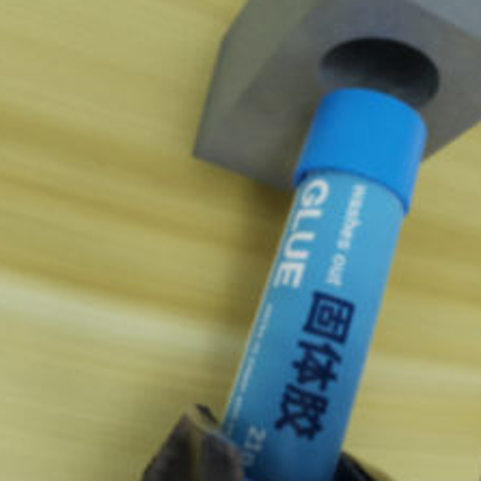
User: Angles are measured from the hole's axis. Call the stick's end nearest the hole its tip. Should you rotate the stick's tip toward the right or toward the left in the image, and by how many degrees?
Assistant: Toward the left, 10°
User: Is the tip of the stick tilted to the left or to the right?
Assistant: The tip is tilted to the right.
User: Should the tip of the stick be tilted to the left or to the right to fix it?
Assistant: The tip should be tilted to the left.
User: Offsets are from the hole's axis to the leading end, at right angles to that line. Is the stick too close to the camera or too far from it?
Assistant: Too far
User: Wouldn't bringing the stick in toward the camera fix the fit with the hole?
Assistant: Yes
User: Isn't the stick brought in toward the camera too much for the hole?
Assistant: No
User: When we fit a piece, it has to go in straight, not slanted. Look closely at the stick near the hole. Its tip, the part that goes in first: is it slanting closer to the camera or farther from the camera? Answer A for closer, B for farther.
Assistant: A
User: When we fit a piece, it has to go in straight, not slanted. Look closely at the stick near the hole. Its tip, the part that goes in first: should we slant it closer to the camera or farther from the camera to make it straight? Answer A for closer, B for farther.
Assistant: B
